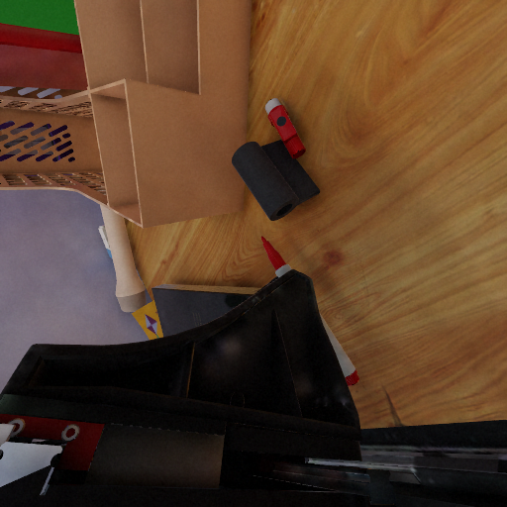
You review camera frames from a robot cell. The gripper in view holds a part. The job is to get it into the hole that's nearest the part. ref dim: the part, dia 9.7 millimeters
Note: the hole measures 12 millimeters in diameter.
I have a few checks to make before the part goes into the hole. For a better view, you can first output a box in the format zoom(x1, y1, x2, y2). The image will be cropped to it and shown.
zoom(200, 180, 320, 300)
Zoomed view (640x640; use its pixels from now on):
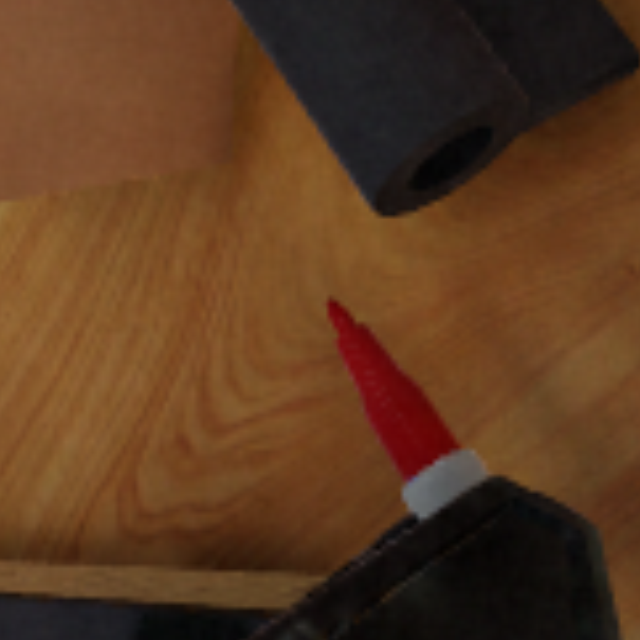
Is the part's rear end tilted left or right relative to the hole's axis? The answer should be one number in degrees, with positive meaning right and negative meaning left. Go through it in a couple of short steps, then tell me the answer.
Leading end at (329, 300)
20 mm back along its center line: (417, 440)
If it were straight, that would be at (420, 440)
The difference has a component of 2.3 px left
At about 8.69 px/mm, that's 2.3 / 8.69 = 0.3 mm
Its rear end leans asin(0.3 / 20) = 1° that way, so its leading end points right
Answer: -1
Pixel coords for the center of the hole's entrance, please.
(451, 159)
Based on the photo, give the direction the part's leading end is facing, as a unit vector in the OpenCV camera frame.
[-0.50, -0.82, 0.27]
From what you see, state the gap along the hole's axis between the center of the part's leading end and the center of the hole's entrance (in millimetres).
6.1 mm
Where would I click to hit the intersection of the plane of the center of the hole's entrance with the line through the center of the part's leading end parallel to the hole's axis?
(302, 259)
